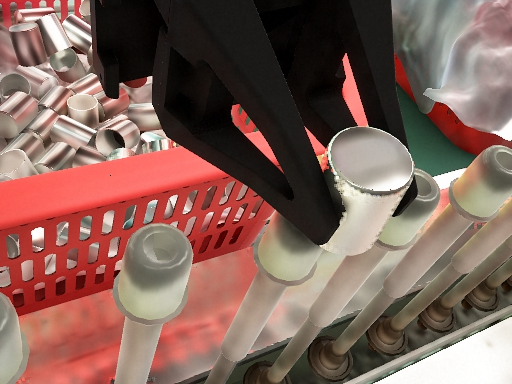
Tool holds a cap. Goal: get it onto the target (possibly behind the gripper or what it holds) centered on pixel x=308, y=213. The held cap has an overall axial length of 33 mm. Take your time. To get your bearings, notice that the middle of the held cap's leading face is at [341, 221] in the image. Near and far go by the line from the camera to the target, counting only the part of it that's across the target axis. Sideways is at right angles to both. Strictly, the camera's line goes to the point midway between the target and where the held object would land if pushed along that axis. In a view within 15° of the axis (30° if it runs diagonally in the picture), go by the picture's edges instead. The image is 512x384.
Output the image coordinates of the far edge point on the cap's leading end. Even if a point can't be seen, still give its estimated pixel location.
[355, 195]
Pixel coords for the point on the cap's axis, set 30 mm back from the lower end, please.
[369, 162]
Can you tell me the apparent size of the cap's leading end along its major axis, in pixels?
80 px
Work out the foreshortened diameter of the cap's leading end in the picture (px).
62 px
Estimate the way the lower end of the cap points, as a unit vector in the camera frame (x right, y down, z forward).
[-0.15, 0.60, 0.79]
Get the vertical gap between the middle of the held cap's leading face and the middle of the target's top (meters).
0.0040 m
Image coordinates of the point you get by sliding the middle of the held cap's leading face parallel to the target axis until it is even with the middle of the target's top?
[336, 228]
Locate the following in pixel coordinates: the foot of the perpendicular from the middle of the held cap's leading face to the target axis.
[312, 206]
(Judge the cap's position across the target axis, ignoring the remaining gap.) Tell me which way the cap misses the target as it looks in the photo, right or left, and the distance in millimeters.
Right, 10.5 millimeters
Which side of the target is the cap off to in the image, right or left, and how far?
Right, 10.5 mm
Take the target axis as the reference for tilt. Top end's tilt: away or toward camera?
toward
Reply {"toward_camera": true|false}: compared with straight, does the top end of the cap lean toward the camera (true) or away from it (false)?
{"toward_camera": true}
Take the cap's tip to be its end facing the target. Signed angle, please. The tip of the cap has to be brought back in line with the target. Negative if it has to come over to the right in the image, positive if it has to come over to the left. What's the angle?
3.5°
